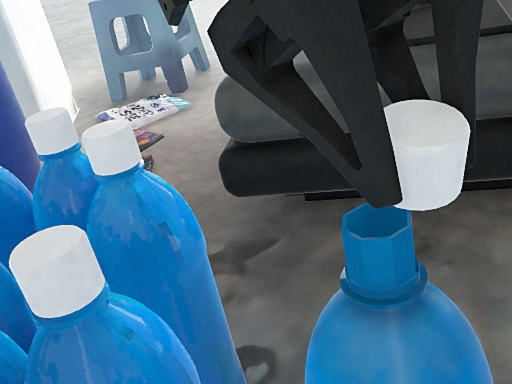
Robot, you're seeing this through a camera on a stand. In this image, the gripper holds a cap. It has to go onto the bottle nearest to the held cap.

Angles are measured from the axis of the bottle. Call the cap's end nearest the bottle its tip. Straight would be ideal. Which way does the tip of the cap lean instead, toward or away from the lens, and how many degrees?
Away from the lens, 9.6°
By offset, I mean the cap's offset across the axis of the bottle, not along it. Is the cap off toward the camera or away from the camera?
away from the camera
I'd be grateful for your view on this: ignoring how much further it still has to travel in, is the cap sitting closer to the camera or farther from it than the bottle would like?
farther
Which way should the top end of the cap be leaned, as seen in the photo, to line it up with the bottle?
Left
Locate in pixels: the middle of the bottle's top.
(376, 220)
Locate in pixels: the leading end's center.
(414, 181)
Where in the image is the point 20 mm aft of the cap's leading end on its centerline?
(418, 132)
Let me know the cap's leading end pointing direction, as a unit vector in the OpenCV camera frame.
[0.11, 0.77, 0.62]
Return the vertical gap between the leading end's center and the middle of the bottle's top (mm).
9.5 mm
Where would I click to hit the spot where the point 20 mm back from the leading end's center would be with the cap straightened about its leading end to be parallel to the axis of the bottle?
(410, 128)
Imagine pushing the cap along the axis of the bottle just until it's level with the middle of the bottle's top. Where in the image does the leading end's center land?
(416, 204)
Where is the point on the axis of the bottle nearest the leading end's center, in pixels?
(373, 196)
